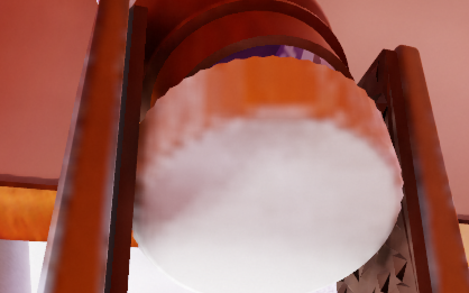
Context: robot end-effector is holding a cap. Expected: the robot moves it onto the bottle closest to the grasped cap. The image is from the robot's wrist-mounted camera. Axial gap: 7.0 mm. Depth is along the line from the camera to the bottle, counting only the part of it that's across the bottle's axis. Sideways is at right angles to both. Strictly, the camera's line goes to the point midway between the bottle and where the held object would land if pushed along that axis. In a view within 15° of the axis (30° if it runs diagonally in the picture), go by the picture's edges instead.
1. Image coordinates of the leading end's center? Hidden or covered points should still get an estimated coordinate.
[260, 163]
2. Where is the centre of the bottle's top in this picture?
[263, 131]
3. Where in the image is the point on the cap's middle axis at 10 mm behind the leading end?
[268, 213]
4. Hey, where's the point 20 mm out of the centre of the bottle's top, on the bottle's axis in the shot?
[304, 207]
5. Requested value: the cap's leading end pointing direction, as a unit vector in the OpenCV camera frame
[-0.11, -0.64, 0.76]
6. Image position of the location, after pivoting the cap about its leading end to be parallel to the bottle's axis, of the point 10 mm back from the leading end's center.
[279, 202]
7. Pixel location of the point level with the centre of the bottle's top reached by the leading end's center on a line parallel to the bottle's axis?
[247, 138]
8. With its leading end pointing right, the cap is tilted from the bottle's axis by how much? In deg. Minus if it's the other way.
12
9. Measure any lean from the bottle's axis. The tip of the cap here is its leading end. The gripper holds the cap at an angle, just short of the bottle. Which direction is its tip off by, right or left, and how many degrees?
Right, 12 degrees
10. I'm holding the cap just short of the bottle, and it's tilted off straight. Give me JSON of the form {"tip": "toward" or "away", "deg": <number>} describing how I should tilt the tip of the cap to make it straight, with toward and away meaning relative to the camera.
{"tip": "away", "deg": 5}
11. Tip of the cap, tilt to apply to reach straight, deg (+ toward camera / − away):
-5°
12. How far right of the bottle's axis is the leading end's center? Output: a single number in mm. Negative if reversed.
-3
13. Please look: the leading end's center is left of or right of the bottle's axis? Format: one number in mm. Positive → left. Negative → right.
3
